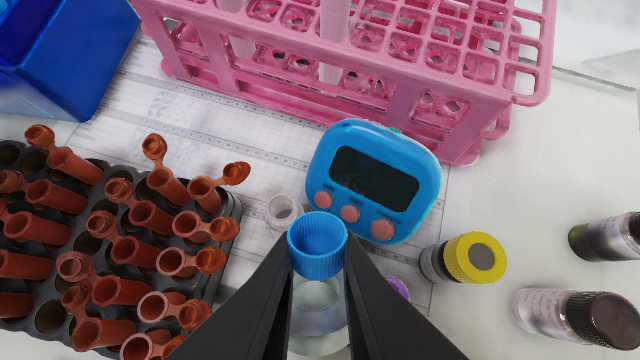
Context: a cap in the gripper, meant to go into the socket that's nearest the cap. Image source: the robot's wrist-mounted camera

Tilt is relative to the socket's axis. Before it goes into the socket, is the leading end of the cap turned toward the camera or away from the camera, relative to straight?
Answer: away
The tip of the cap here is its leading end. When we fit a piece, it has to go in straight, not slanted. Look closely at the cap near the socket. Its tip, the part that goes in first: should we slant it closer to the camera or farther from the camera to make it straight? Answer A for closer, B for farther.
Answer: A
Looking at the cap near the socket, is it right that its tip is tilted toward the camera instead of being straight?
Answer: No
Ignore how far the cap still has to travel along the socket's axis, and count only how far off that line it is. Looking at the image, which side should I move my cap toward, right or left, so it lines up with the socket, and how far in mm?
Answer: Left, 1.9 mm
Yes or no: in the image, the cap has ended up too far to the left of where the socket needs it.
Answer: No
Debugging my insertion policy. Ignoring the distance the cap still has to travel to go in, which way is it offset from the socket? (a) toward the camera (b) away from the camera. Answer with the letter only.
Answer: a
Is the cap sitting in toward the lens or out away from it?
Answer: in
